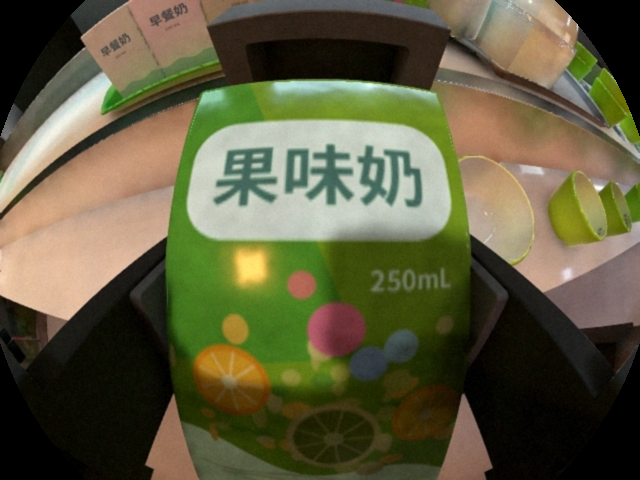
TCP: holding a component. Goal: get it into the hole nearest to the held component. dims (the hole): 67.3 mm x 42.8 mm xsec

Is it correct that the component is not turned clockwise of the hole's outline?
No
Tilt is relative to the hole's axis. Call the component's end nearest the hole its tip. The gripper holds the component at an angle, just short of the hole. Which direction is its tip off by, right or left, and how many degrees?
Left, 6 degrees
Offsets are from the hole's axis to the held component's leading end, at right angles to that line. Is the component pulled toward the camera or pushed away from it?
pulled
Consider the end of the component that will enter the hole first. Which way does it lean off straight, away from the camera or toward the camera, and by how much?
Toward the camera, 8°
